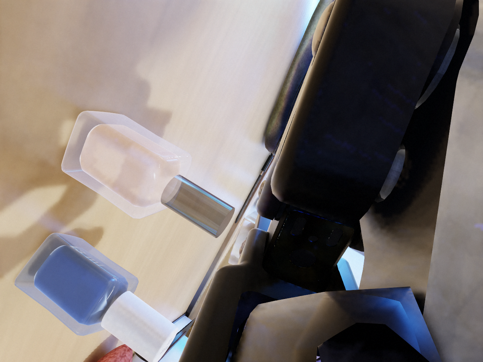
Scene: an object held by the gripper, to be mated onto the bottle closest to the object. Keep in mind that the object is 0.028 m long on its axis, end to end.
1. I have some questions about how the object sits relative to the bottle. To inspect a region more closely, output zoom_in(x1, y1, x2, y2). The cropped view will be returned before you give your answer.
zoom_in(170, 180, 270, 280)
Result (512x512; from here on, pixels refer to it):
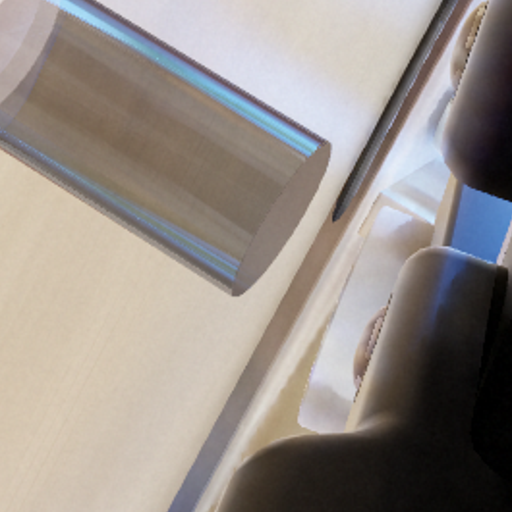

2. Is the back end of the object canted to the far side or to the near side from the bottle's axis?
Far side

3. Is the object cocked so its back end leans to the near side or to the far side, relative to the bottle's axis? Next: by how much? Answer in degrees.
Far side, 3°

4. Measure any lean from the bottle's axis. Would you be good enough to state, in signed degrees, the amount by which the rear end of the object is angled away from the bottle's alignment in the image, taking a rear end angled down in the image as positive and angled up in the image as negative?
-10°

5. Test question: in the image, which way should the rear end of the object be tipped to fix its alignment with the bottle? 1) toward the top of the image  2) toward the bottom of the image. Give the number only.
2

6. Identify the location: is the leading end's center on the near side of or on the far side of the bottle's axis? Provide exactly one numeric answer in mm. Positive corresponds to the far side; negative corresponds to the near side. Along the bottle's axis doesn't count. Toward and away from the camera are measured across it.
5
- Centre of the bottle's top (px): x=283, y=219
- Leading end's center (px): x=341, y=313
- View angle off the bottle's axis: 80°

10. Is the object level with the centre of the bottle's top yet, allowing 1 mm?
No
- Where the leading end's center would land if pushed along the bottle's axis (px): x=267, y=267
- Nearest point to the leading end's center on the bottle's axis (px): x=360, y=267
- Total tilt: 10°
